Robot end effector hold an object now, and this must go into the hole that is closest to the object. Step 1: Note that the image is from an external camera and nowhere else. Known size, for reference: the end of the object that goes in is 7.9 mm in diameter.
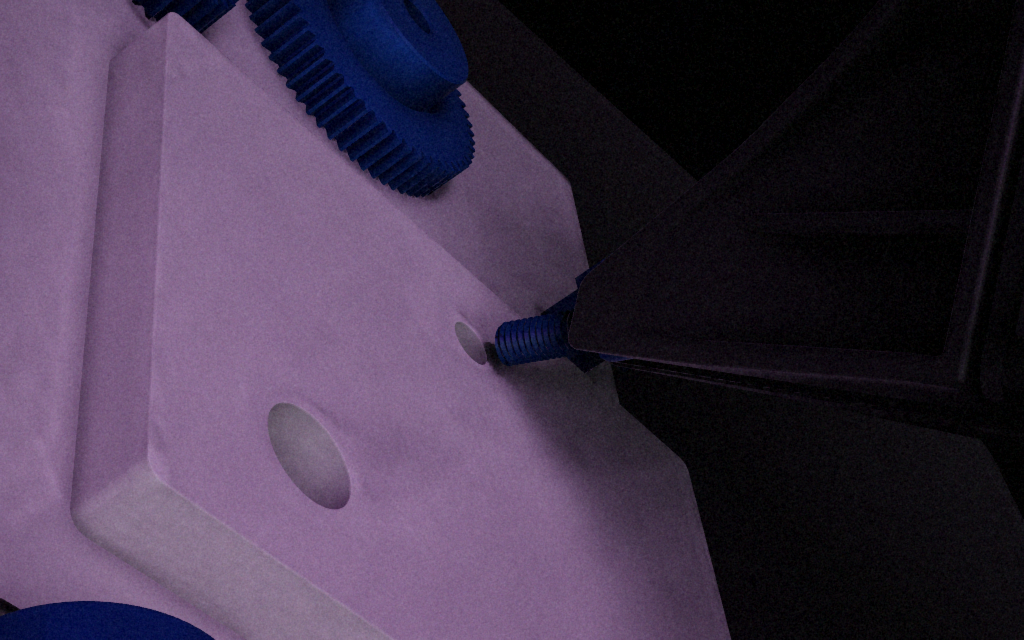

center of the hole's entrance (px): (471, 342)
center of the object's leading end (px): (506, 344)
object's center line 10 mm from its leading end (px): (554, 335)
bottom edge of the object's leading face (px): (512, 365)
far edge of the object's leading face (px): (516, 339)
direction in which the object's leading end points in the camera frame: [-0.85, 0.16, 0.50]
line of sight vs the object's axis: 60°
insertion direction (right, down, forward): [-0.78, 0.52, 0.35]
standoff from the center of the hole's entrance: 4 mm
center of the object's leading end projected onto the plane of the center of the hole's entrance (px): (488, 356)
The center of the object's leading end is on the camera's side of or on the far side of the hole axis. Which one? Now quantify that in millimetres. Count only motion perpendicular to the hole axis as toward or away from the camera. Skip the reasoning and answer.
3 mm to the far side
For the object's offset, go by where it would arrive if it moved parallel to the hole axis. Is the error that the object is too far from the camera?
Yes
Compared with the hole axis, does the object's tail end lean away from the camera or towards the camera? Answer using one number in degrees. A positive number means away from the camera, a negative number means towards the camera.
-12
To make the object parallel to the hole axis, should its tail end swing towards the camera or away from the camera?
away
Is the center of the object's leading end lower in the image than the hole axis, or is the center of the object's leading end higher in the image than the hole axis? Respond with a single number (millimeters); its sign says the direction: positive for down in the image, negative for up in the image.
4
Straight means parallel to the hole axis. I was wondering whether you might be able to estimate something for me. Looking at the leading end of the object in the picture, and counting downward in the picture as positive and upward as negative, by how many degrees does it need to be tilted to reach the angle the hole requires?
+20°
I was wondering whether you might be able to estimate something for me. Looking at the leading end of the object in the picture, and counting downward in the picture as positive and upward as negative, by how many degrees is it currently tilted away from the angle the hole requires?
-20°
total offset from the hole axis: 5 mm
